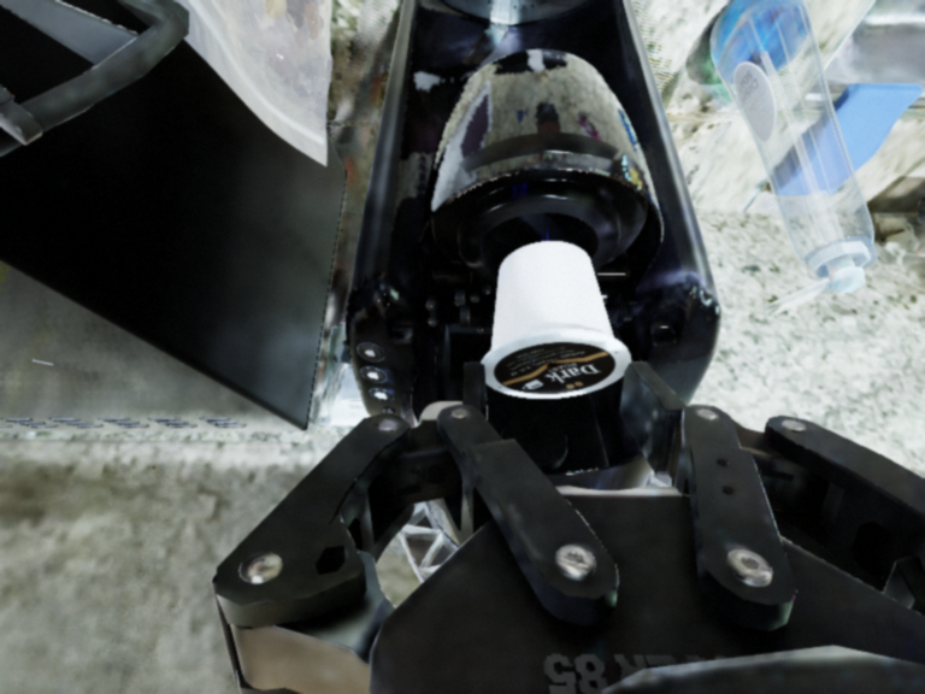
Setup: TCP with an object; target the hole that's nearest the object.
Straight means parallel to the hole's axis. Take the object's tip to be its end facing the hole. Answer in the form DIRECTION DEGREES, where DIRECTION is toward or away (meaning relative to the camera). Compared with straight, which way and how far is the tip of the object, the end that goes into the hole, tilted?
away 5

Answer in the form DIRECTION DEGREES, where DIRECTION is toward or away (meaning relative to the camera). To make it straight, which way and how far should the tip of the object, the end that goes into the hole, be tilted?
toward 5

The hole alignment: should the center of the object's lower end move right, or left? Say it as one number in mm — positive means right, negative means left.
-2.2

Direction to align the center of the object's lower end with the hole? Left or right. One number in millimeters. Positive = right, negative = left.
-2.2

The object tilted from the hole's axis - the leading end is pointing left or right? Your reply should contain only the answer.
Left

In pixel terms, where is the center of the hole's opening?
(537, 251)

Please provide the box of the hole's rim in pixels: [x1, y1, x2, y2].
[479, 212, 597, 281]

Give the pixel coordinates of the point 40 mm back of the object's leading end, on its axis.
(553, 363)

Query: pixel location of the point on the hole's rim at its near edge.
(534, 213)

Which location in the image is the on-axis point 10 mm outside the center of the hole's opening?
(538, 272)

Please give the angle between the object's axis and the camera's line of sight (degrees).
53°

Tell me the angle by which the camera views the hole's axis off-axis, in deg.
56°

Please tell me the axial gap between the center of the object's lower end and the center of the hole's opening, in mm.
9.8 mm

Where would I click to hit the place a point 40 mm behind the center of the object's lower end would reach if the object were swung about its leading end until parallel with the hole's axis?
(550, 367)

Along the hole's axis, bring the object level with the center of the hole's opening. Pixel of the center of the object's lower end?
(543, 250)
